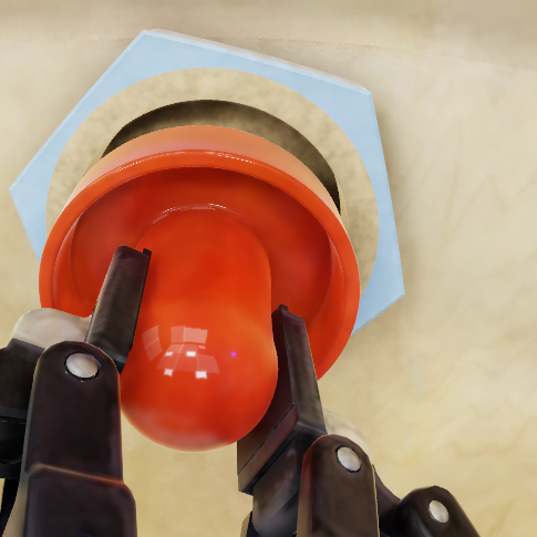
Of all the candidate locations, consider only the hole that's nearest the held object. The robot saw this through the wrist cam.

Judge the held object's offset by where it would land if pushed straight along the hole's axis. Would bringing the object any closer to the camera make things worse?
No
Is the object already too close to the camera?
No
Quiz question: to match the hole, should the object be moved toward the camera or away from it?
Toward it
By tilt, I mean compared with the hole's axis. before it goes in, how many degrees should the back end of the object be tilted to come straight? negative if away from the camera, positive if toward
+4°
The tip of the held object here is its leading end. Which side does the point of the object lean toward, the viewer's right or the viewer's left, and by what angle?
The viewer's left, 4°
